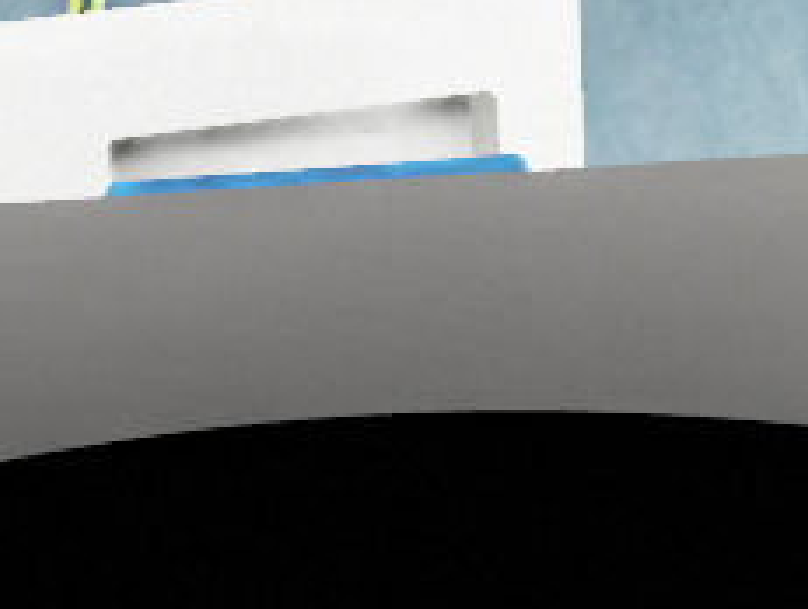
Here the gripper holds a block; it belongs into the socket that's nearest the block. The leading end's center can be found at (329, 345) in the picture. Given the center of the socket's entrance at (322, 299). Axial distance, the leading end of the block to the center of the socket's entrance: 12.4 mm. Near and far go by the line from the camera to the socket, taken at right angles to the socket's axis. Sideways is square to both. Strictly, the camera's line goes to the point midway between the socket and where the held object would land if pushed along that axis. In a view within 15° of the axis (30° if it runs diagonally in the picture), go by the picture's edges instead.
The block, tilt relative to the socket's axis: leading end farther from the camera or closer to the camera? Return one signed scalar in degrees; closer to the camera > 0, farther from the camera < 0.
8
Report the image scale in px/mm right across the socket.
6.0
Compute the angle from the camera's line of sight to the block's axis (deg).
34°
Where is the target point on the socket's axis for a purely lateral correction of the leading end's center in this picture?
(334, 326)
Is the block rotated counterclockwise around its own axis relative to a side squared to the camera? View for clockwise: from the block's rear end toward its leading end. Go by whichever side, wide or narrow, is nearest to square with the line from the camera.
Yes
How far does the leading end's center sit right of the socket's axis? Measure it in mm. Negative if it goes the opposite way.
-2.0
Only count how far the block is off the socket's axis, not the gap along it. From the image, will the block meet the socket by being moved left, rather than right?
No
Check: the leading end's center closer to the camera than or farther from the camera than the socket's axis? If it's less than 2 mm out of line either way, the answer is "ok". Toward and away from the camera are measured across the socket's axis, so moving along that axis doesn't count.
Farther
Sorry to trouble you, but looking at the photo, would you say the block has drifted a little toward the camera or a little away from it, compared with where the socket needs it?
away
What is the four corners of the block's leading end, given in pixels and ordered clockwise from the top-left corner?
(102, 182), (528, 152), (527, 487), (160, 509)
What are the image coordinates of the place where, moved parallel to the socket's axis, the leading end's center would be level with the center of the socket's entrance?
(317, 317)
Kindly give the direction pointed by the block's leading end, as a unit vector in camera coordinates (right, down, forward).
[0.00, -0.49, 0.87]
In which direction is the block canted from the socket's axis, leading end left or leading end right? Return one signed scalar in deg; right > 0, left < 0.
12
